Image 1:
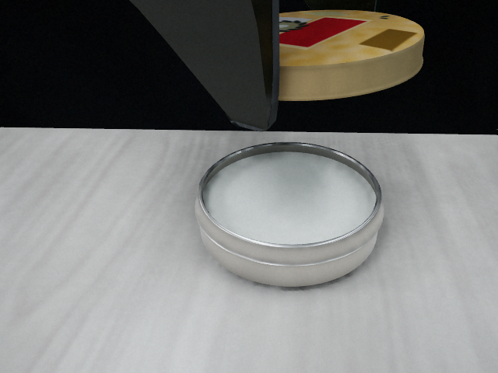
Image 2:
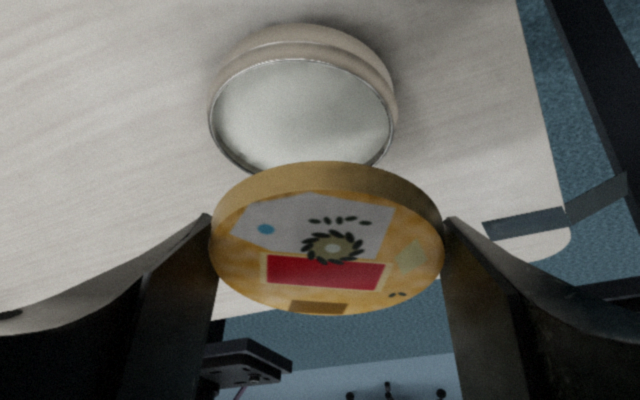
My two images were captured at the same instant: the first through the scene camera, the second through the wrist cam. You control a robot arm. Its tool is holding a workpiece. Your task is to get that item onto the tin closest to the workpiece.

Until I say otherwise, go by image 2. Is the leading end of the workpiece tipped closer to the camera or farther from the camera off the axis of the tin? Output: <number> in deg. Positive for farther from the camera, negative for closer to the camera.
4

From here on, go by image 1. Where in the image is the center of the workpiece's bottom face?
[307, 61]

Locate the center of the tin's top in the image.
[288, 185]

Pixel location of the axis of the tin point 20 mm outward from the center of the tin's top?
[289, 137]

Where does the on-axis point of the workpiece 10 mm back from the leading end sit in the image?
[307, 30]

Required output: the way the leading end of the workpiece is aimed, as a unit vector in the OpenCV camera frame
[0.08, 0.85, 0.53]

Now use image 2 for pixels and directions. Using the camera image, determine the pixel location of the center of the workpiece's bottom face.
[326, 238]

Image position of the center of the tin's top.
[301, 133]

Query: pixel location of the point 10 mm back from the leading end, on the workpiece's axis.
[326, 267]

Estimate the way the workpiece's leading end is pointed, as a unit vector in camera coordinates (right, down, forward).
[0.03, -0.78, 0.63]

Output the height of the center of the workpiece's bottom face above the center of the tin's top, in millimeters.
42.9 mm

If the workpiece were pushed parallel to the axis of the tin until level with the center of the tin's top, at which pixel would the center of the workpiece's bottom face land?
[330, 135]

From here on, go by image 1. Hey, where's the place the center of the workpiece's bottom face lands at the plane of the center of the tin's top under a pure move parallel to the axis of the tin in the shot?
[303, 172]

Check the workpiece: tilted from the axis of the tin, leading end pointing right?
yes

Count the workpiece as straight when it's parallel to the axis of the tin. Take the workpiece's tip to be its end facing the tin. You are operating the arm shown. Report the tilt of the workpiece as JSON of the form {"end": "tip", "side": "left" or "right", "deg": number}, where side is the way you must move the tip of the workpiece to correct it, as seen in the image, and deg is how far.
{"end": "tip", "side": "left", "deg": 3}
